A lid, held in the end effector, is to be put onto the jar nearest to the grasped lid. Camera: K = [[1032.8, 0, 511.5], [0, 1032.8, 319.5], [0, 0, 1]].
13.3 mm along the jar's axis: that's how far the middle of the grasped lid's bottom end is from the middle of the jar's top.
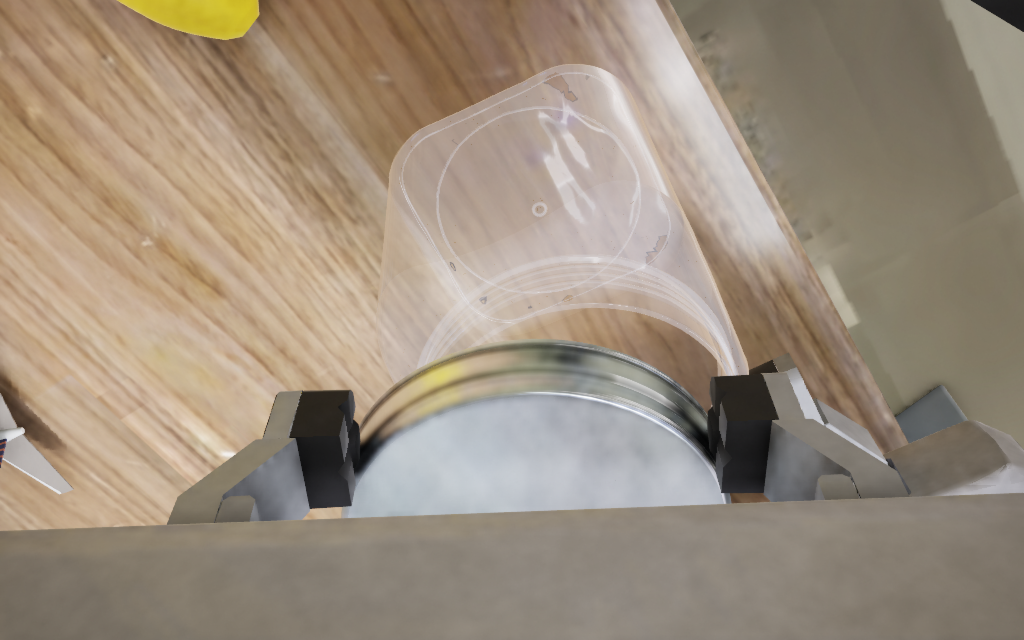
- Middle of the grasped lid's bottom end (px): (535, 484)
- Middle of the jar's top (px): (583, 441)
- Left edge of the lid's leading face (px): (351, 502)
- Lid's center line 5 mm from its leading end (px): (535, 501)
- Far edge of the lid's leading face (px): (556, 602)
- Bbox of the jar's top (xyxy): [419, 302, 744, 560]
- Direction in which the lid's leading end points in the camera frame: [0.00, -0.60, 0.80]
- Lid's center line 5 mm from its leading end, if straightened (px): (536, 500)
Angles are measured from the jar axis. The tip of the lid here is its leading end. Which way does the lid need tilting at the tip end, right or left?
Left
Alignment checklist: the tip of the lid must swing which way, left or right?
left
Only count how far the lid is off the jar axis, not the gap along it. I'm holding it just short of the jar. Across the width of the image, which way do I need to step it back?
To the right.
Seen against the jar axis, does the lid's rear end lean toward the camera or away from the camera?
Away
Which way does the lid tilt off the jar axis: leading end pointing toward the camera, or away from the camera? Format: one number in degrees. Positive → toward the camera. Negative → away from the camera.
5
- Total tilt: 6°
